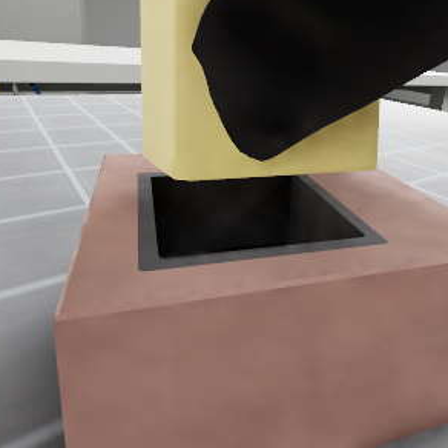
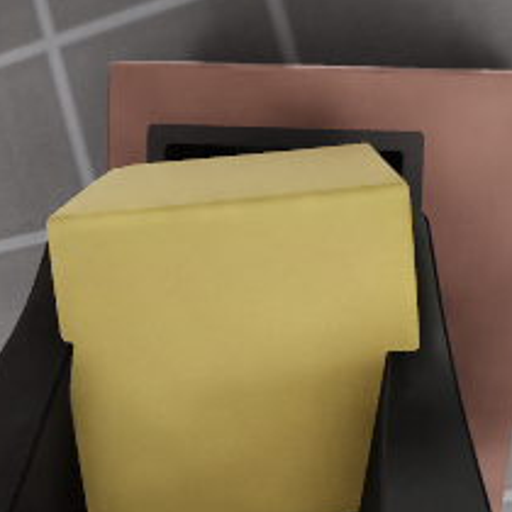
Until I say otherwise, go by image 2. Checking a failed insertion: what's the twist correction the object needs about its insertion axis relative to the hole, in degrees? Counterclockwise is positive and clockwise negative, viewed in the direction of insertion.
-6°
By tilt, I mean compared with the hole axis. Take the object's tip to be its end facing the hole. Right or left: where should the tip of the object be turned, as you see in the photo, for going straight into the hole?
right
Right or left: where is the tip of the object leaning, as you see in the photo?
left
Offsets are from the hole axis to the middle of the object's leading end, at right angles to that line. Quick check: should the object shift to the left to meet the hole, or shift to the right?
It should shift to the right.
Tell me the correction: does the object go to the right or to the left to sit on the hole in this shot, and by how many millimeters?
To the right, 1.6 millimeters
